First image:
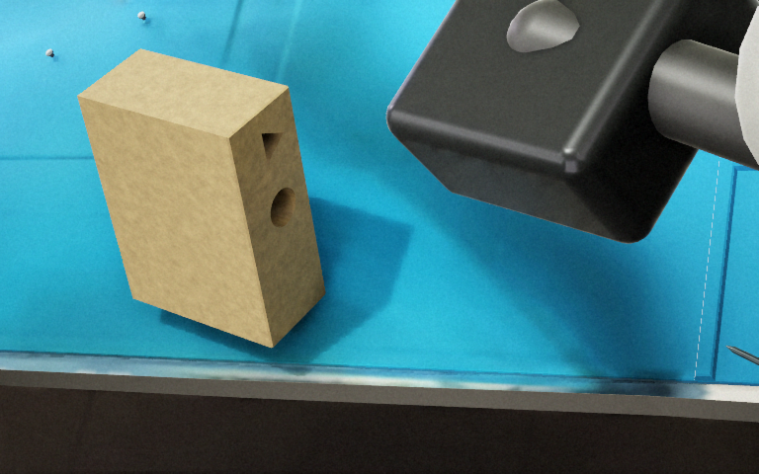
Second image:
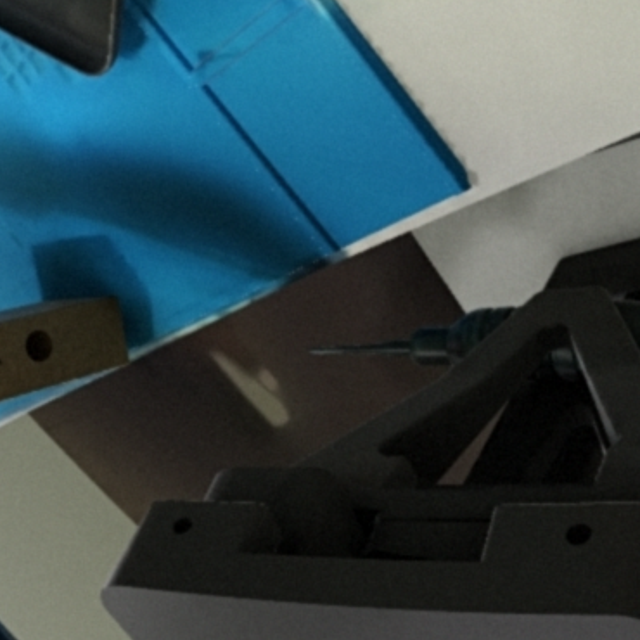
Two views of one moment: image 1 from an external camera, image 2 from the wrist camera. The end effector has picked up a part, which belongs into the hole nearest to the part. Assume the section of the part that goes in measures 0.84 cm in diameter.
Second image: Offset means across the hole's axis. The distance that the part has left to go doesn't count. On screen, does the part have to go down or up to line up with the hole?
Up
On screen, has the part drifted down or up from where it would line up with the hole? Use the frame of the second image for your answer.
Down
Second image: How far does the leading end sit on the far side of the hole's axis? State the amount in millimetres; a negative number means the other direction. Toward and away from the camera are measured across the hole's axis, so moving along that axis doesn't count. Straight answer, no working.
-0.3
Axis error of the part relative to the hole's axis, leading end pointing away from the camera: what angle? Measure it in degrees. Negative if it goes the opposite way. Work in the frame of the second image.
-11
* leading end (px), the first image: [725, 345]
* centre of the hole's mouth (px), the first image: [283, 207]
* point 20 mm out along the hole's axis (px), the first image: [352, 228]
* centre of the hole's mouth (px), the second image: [39, 345]
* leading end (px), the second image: [306, 350]
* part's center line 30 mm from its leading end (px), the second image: [428, 347]
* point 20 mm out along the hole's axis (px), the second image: [74, 345]
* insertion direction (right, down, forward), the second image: [-0.82, 0.06, 0.57]
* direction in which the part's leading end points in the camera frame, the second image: [-0.91, 0.06, 0.41]
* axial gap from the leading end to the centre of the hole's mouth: 113.3 mm
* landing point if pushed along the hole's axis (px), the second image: [38, 353]
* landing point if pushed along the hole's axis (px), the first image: [277, 209]
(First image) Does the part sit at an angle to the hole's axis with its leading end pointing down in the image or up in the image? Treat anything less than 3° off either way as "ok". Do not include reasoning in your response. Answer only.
up
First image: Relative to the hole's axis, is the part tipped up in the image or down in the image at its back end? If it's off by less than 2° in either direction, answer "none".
down
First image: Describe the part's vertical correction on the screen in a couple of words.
Move it up
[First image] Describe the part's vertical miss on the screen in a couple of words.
Too far down
